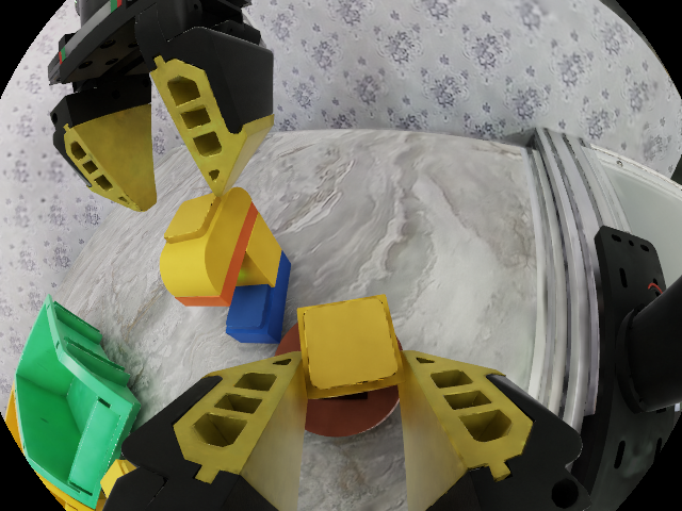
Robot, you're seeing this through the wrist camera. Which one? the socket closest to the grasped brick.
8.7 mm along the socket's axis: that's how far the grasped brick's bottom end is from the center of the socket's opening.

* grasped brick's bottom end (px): (349, 360)
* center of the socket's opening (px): (334, 368)
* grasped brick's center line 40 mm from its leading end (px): (348, 343)
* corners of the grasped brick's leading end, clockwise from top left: (311, 334), (376, 323), (389, 386), (321, 398)
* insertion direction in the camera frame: [0.21, 0.59, 0.78]
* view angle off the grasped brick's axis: 7.9 degrees
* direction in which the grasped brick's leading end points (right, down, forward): [0.04, 0.52, 0.85]
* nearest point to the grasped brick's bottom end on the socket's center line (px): (330, 364)
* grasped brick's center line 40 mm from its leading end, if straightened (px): (327, 332)
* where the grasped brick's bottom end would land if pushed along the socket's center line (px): (352, 364)
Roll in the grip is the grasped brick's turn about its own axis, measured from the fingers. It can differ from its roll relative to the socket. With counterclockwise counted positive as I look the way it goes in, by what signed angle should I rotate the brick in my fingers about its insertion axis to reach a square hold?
-9.9°
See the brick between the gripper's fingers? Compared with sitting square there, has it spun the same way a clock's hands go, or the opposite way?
It has spun the opposite way to a clock's hands, by 9.9°.
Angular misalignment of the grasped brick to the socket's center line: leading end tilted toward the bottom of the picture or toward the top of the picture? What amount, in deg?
up, 6.0 degrees
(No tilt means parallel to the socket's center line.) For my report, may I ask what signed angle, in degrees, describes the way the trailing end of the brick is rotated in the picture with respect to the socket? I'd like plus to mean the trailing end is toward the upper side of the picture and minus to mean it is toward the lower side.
-6.0°
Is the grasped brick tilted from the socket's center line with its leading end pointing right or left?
left
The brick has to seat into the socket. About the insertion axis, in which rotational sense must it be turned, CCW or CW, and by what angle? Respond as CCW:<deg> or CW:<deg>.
CW:9.6
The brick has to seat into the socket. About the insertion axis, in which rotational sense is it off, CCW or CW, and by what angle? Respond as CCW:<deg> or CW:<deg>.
CCW:9.6
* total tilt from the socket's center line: 11.7 degrees
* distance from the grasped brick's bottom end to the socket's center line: 9.4 mm
